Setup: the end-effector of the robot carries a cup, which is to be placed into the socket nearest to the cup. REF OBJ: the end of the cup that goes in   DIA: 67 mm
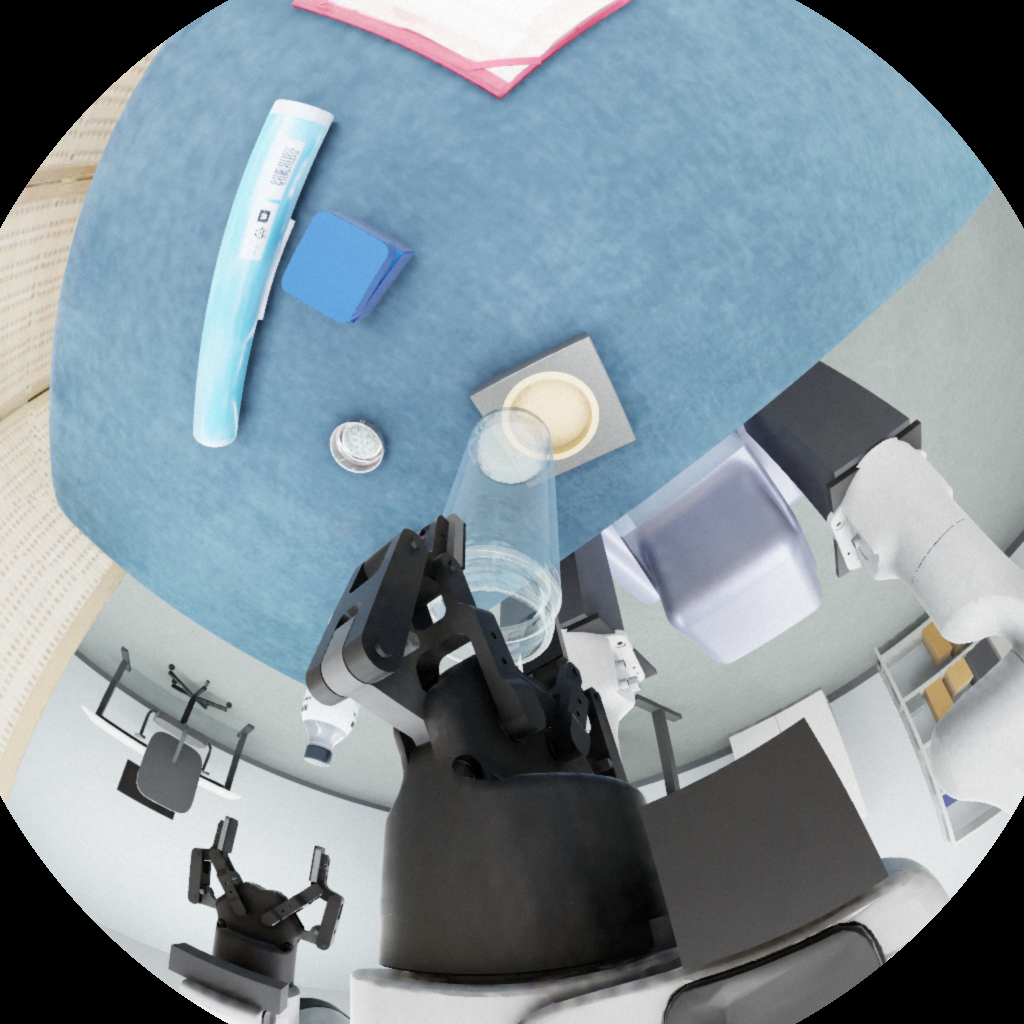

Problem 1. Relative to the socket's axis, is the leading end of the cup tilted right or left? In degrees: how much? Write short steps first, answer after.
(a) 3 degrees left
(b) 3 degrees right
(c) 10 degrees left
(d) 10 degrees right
Leading end at (511, 444)
50 mm back along its center line: (507, 474)
If it were straight, that would be at (510, 477)
The difference has a component of 3.4 px left
At about 1.41 px/mm, that's 3.4 / 1.41 = 2.4 mm
Its rear end leans asin(2.4 / 50) = 3° that way, so its leading end points right
Answer: b
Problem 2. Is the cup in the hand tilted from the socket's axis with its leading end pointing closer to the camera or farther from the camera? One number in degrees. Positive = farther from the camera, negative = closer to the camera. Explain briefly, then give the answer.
Leading end at (511, 444)
50 mm back along its center line: (507, 474)
If it were straight, that would be at (510, 477)
The difference has a component of 2.5 px closer to the camera
At about 1.2 px/mm, that's 2.5 / 1.2 = 2.1 mm
Its rear end leans asin(2.1 / 50) = 2° that way, so its leading end points farther from the camera
Answer: +2
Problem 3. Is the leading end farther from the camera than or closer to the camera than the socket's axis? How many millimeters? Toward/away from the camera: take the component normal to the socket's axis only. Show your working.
Leading end at (511, 444), socket at (550, 418)
Gap along the axis ≈ 7.0 mm
Pushed straight in, it lands at (511, 440)
Its miss has a component of 19.0 px farther from the camera
Scale that way ≈ 1.1 px/mm
Offset = 19.0 / 1.1 = 17.3 mm
Answer: farther, 17.3 mm
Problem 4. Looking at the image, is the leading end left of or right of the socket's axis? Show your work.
Leading end at (511, 444), socket at (550, 418)
Gap along the axis ≈ 7.0 mm
Pushed straight in, it lands at (511, 440)
Its miss has a component of 41.3 px left
Scale that way ≈ 1.23 px/mm
Offset = 41.3 / 1.23 = 33.6 mm
Answer: left
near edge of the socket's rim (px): (548, 378)
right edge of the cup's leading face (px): (551, 441)
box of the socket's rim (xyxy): [508, 378, 592, 454]
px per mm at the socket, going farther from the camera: 1.1
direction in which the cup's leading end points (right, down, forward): [0.05, -0.57, 0.82]
